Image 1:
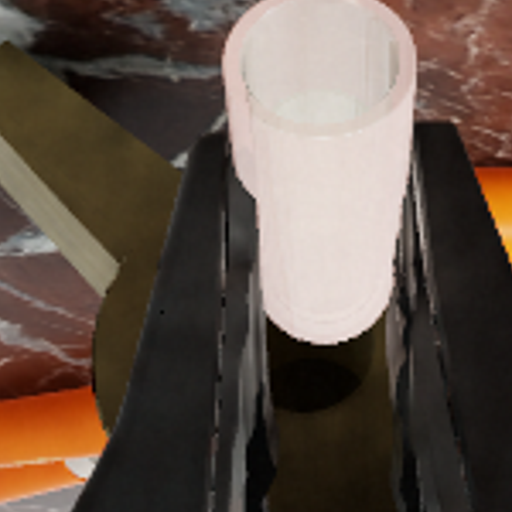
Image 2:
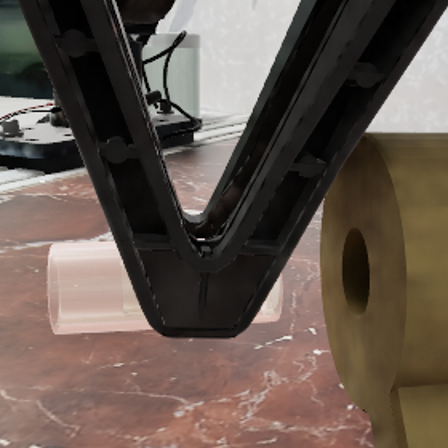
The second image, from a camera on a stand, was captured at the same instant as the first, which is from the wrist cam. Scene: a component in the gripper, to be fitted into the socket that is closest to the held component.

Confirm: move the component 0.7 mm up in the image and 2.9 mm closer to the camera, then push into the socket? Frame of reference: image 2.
Yes. It's already straight, so go ahead.
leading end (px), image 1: [324, 277]
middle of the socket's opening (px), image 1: [304, 346]
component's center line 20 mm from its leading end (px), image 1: [321, 170]
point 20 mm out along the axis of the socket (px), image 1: [296, 261]
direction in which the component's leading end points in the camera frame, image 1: [0.01, 0.59, 0.81]
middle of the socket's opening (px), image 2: [355, 272]
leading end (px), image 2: [274, 279]
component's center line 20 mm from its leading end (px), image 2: [154, 284]
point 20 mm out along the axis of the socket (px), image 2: [237, 277]
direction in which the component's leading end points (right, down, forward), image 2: [0.98, -0.03, 0.20]
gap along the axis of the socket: 13.3 mm
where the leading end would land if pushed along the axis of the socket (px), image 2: [350, 276]
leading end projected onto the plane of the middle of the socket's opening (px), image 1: [326, 332]
